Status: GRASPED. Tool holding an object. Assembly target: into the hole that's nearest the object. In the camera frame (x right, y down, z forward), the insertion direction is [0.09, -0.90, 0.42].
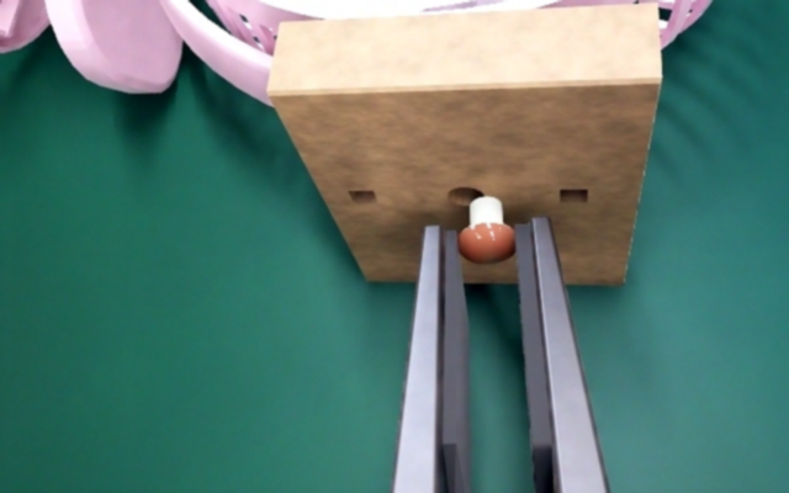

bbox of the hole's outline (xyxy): [447, 187, 484, 205]
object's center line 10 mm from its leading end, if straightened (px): [483, 250]
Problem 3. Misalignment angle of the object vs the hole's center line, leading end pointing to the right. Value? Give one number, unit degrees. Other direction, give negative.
-5
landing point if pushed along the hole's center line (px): [486, 203]
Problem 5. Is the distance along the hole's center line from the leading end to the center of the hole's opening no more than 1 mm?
yes
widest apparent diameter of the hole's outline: 37 px
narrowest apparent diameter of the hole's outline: 18 px
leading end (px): [485, 207]
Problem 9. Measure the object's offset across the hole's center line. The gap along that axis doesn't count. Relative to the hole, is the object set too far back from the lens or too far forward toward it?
Too far back from the lens, 2.5 mm.
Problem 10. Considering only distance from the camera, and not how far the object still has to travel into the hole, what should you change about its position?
Move it closer to the camera
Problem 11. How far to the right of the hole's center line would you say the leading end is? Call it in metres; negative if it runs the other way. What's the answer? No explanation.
0.0042
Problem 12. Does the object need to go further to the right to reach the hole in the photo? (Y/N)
N
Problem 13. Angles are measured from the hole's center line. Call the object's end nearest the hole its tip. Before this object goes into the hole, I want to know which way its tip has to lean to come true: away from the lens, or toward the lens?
Toward the lens
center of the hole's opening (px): [465, 196]
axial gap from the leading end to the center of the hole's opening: 0.0009 m
